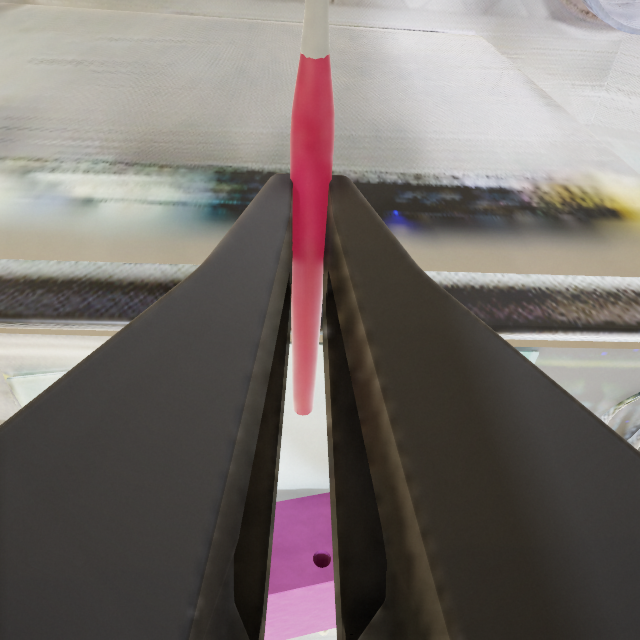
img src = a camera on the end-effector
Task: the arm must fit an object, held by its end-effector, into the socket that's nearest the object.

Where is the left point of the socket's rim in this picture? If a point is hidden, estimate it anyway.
(312, 557)
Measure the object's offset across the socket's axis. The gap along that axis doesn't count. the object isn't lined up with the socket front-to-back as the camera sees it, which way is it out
back, away from the camera
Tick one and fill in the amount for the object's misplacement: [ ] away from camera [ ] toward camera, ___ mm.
Away from camera, 1.4 mm
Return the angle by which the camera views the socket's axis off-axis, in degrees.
27.1 degrees
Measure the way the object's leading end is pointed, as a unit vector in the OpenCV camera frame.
[-0.04, 0.56, 0.83]
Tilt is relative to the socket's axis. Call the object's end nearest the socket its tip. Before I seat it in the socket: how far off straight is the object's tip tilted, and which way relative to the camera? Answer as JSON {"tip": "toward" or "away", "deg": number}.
{"tip": "away", "deg": 16.9}
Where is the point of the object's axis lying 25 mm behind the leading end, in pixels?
(304, 360)
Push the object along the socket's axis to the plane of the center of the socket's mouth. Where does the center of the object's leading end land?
(294, 552)
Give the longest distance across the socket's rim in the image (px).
18 px
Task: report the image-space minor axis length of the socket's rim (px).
17 px
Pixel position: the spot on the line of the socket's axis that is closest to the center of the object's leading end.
(340, 415)
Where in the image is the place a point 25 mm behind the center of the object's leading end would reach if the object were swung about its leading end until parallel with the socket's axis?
(307, 336)
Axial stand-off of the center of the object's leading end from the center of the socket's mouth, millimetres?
76.4 mm
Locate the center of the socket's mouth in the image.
(321, 558)
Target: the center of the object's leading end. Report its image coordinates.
(303, 407)
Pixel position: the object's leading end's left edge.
(292, 406)
